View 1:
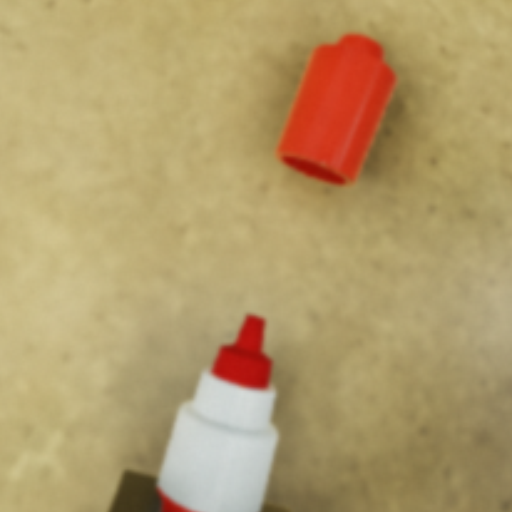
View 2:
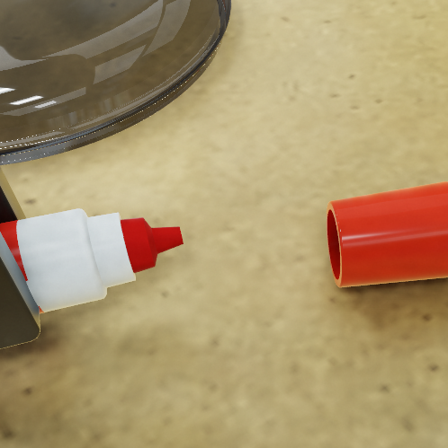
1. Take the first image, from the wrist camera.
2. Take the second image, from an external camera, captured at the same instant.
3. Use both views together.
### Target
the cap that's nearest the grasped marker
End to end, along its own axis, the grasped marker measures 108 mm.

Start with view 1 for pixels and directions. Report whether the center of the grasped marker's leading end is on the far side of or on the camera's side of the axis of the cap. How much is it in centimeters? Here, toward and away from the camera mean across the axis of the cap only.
Camera's side, 0.7 cm
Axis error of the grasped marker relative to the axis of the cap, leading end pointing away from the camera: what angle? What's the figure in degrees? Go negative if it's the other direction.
-1
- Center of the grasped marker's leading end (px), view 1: x=256, y=316
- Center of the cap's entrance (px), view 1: x=313, y=170
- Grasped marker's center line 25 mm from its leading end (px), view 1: x=213, y=479
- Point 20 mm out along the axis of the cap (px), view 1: x=274, y=270
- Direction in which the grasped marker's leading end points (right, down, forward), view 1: [0.26, -0.93, 0.25]
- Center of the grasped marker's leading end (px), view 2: x=181, y=235
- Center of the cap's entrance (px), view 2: x=333, y=245
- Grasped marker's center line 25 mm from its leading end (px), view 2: x=44, y=264
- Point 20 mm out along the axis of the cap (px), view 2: x=230, y=258
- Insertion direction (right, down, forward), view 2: [0.99, -0.14, 0.04]
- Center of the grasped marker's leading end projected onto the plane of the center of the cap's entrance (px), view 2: x=333, y=215
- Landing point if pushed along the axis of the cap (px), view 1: x=316, y=163
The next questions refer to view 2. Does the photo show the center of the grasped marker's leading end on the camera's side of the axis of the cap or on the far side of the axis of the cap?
Camera's side
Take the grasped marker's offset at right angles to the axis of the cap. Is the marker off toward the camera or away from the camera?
toward the camera
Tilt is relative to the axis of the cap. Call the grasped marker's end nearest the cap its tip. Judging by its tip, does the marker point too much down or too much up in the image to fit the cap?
up
